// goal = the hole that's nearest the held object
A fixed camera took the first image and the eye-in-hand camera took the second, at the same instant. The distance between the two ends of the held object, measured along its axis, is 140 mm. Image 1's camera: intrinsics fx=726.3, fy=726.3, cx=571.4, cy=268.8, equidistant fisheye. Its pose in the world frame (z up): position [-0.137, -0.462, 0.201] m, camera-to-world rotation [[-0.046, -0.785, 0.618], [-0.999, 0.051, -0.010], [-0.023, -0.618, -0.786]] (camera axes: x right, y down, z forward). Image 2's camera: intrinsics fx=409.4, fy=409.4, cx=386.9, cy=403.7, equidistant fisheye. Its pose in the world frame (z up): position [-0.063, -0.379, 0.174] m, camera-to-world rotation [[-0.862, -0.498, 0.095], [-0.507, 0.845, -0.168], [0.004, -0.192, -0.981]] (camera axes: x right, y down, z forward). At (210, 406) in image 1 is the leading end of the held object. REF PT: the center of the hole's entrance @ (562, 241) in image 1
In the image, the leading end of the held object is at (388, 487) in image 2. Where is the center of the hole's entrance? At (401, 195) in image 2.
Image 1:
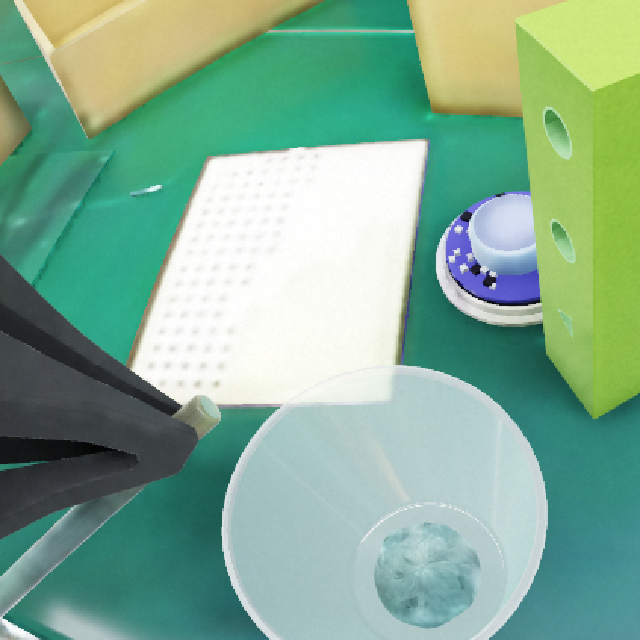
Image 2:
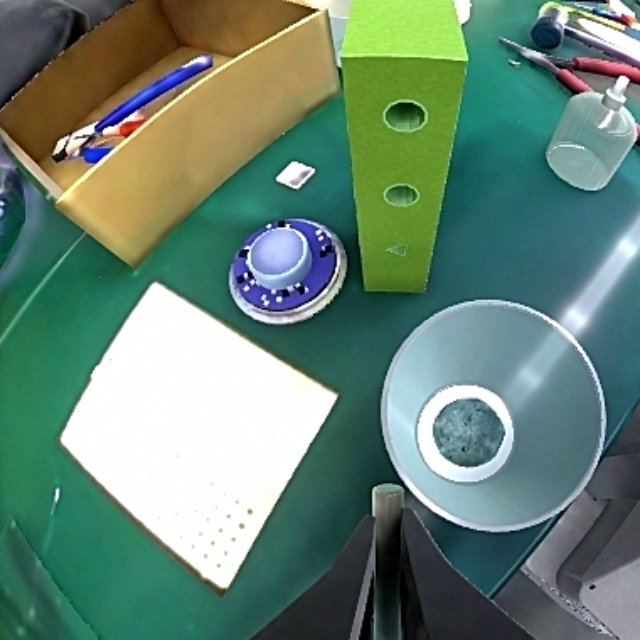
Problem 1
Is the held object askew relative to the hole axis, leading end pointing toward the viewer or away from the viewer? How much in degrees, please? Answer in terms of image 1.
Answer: Toward, 15°

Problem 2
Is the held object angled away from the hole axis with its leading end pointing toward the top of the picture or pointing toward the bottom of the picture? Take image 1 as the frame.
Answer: Up
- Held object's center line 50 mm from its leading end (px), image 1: (89, 514)
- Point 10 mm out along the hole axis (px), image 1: (527, 258)
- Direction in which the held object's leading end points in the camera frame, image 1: [0.79, -0.61, 0.04]
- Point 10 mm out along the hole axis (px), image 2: (401, 218)
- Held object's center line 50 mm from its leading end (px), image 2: (387, 633)
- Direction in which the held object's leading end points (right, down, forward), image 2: [0.01, -0.99, -0.14]
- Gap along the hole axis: 94.6 mm
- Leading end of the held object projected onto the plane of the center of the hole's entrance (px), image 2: (394, 195)
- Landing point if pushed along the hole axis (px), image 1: (558, 235)

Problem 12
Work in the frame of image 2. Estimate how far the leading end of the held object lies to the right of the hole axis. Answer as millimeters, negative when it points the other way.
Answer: -2.3

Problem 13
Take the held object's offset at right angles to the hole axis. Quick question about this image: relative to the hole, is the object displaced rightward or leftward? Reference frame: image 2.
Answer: It's displaced leftward.
